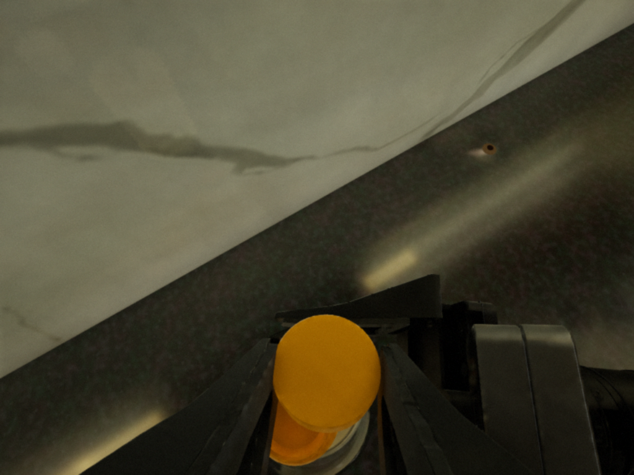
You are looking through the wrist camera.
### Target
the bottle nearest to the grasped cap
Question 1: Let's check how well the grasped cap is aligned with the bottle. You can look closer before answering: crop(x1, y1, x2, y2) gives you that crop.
crop(160, 175, 460, 475)
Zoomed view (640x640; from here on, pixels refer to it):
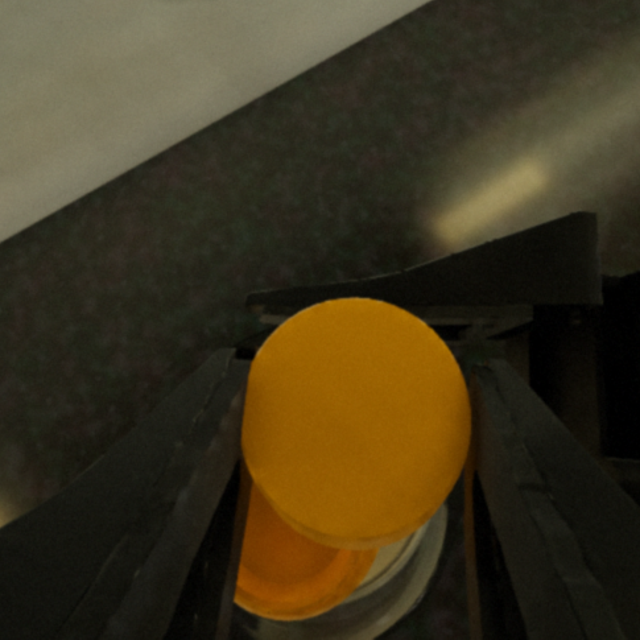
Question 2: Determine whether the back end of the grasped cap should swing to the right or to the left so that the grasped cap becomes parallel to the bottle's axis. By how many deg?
Right, 1 degree
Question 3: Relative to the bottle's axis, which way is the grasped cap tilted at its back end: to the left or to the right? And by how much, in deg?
Left, 1 degree
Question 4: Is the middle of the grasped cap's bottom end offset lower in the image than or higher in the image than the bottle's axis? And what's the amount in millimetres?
Higher, 12.2 mm
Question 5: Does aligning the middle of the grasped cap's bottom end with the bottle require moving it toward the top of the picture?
No
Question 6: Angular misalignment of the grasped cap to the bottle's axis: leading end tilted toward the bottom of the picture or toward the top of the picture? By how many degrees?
Down, 10 degrees
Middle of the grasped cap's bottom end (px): (354, 427)
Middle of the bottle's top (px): (284, 516)
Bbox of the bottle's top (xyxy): [200, 426, 367, 614]
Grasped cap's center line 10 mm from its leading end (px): (354, 412)
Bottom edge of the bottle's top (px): (281, 615)
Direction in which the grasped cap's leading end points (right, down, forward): [0.03, 0.54, 0.84]
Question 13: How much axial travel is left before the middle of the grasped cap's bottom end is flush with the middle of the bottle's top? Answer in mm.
Hard to tell from nearly end-on: roughly 10 to 23 mm. A side view would help.
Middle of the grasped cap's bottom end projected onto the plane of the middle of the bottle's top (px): (353, 427)
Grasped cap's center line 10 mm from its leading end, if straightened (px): (356, 427)
